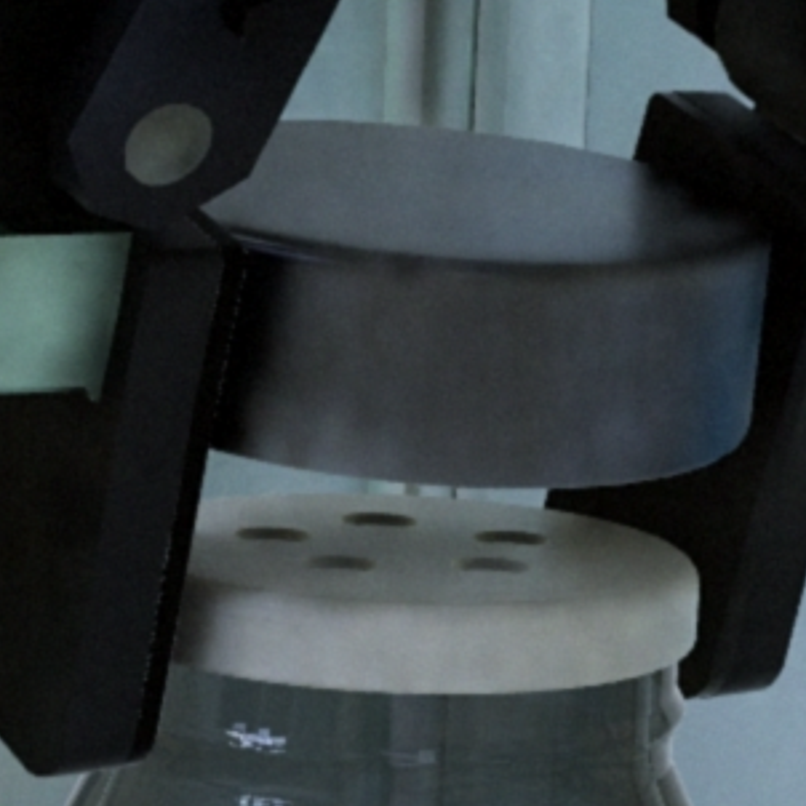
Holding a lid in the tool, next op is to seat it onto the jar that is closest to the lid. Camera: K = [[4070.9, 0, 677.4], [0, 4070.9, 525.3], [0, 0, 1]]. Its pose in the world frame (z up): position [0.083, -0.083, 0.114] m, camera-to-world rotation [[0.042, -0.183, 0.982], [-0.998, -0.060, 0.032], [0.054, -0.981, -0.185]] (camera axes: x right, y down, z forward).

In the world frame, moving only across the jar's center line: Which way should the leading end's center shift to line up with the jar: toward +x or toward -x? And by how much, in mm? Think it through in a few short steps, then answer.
Move to the right ≈ -0.5 mm, along [0.10, -0.99, 0.00]
Move away from the viewer ≈ -0.1 mm, along [0.99, 0.10, 0.00]
x: -0.5 × 0.1 + -0.1 × 0.99 = -0.1 mm
=> -x, 0.1 mm
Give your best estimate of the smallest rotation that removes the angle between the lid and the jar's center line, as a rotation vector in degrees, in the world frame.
[-3, 5, 0]
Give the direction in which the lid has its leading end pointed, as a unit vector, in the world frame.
[0.08, 0.06, -0.99]
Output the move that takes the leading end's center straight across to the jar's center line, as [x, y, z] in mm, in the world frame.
[-0.1, 0.5, 0.0]
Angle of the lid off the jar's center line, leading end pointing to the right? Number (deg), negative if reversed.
-3
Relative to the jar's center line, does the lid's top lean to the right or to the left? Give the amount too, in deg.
right, 3 degrees
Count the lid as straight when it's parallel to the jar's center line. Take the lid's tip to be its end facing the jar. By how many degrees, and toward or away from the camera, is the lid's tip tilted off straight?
5 degrees, away from the camera.
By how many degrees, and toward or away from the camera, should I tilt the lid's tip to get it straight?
5 degrees, toward the camera.
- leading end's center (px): [412, 398]
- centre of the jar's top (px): [398, 542]
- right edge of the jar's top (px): [700, 555]
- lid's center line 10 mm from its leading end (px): [427, 247]
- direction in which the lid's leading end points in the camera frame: [-0.11, 0.96, 0.27]
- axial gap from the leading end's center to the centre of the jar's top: 9.5 mm
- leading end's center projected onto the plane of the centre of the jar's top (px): [406, 543]
